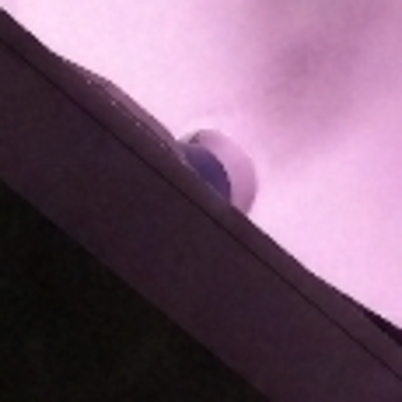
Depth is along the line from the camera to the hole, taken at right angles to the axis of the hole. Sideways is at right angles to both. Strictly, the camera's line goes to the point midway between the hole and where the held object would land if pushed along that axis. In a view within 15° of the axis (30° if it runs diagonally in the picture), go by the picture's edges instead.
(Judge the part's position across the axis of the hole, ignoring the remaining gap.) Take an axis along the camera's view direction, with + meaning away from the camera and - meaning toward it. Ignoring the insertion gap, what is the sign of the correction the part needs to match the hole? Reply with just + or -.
+
